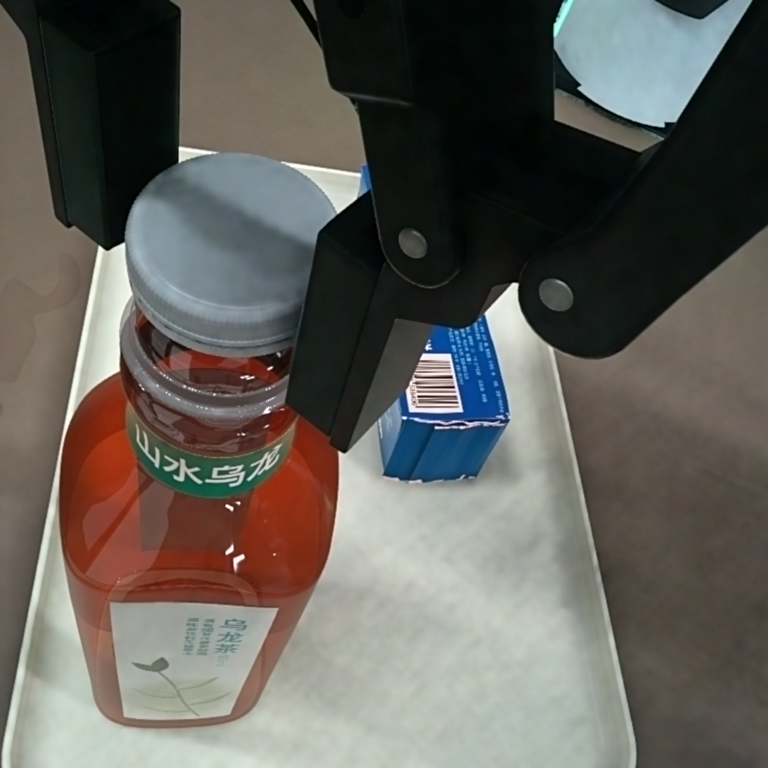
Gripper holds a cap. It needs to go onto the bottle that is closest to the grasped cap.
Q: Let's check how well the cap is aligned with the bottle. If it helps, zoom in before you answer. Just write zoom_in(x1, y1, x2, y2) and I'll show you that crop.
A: zoom_in(0, 100, 390, 490)
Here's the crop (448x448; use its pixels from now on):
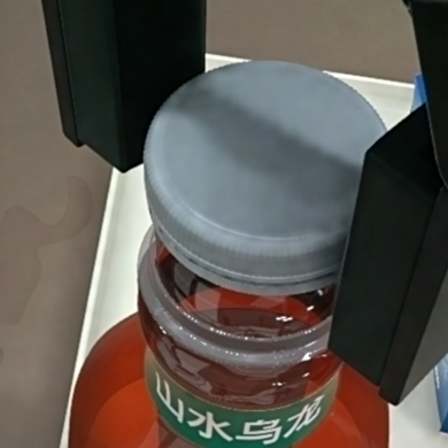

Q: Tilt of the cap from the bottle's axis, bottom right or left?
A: Right

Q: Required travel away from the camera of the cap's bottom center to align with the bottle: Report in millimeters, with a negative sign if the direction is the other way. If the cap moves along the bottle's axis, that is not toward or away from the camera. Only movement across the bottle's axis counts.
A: -1.7

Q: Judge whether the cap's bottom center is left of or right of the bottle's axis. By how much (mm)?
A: 1.3 mm right

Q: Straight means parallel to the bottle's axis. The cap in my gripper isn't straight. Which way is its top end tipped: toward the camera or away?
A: Toward the camera.

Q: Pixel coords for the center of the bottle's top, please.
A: (260, 218)

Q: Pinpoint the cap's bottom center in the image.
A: (272, 192)

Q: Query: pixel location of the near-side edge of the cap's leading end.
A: (260, 295)

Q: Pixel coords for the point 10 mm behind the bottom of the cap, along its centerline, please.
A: (272, 154)

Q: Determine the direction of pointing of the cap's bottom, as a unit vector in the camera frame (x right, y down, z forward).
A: [-0.16, 0.47, 0.87]

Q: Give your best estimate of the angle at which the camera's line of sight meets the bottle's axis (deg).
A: 39.9

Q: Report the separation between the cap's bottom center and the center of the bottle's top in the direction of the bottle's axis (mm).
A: 5.0

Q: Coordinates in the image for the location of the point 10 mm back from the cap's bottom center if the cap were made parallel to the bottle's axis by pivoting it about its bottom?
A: (278, 150)

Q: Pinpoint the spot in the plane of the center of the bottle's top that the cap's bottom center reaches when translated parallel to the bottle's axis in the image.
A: (269, 211)

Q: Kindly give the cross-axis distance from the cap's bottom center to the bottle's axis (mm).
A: 2.1
